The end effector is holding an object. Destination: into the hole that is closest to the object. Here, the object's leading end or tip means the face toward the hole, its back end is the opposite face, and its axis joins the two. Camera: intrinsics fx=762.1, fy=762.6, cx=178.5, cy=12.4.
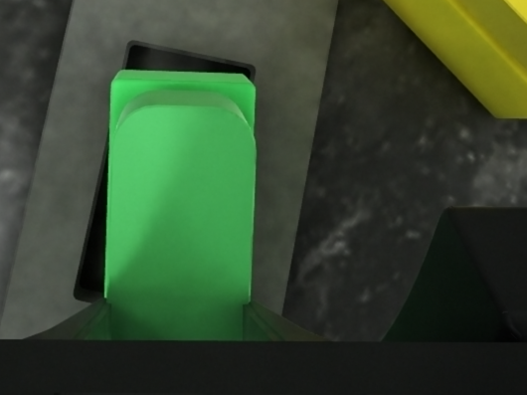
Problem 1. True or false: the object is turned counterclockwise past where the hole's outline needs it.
True

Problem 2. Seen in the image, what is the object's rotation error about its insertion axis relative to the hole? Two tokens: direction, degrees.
anticlockwise 10

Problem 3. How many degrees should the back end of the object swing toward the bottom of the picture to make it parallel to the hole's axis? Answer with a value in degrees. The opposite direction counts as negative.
-11

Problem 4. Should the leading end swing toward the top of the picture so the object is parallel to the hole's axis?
No

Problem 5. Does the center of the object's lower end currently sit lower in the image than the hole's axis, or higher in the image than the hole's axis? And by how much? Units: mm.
4.5 mm lower
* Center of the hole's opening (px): x=166, y=179
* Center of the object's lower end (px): x=177, y=200
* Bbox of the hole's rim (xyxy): [71, 38, 256, 327]
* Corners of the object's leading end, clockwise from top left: x=117, y=69, x=246, y=73, x=236, y=329, x=108, y=325
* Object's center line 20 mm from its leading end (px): x=178, y=227
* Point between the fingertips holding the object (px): x=171, y=316
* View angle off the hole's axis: 5°
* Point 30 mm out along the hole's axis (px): x=165, y=191
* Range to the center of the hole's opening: 19.7 cm

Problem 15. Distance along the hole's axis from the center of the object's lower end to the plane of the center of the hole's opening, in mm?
Can't tell exactly from nearly end-on: about 0 to 17 mm. A side view would settle it.
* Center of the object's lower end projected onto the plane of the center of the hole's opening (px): x=177, y=198
